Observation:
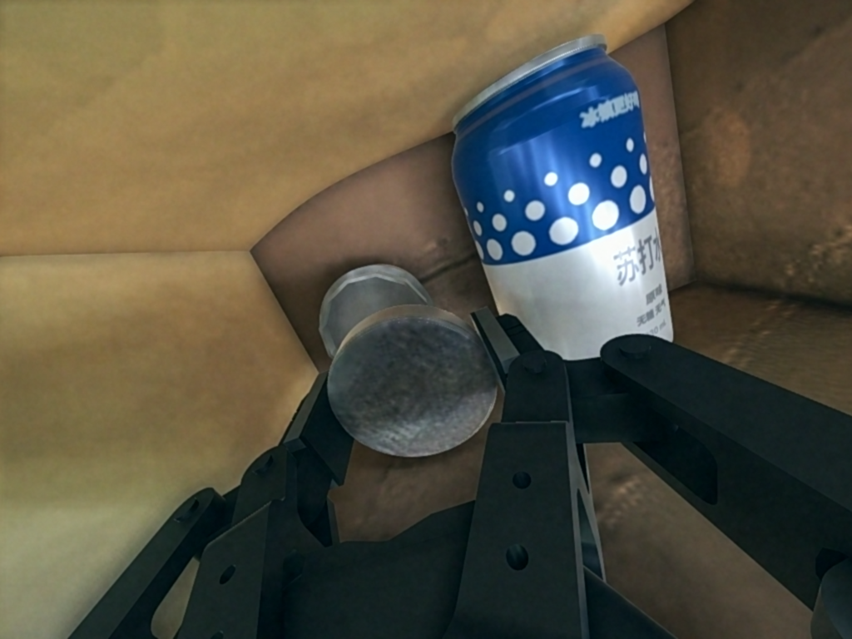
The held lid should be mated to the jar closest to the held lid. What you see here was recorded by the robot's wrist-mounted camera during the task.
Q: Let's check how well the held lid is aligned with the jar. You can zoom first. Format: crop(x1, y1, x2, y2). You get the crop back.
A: crop(240, 170, 580, 510)
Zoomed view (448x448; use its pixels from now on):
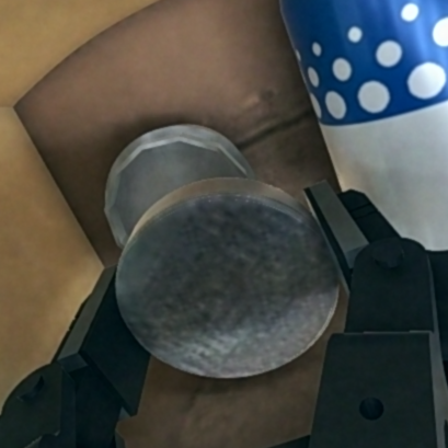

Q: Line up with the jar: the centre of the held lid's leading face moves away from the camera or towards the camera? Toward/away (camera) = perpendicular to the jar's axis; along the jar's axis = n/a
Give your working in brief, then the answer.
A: Leading end at (228,271), jar at (180,211)
Gap along the axis ≈ 26.7 mm
Pushed straight on, it lands at (227,233)
Its miss has a component of 15.9 px away from the camera
Scale that way ≈ 2.74 px/mm
Offset = 15.9 / 2.74 = 5.8 mm
So: towards

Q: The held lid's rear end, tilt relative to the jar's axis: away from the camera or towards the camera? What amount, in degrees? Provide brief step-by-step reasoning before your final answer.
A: If it were straight, the held lid would be seen about 29° from end-on
It's seen about 34° from end-on
Its rear end leans 34 - 29 = 5° away from the camera, so its leading end points towards the camera
So: away, 5 deg

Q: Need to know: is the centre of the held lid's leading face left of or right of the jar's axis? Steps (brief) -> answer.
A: Leading end at (228,271), jar at (180,211)
Gap along the axis ≈ 26.7 mm
Pushed straight on, it lands at (227,233)
Its miss has a component of 49.2 px right
Scale that way ≈ 2.96 px/mm
Offset = 49.2 / 2.96 = 16.6 mm
So: right
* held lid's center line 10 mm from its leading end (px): (228,293)
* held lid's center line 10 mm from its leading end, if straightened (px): (229,290)
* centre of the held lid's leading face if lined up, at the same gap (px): (170,245)
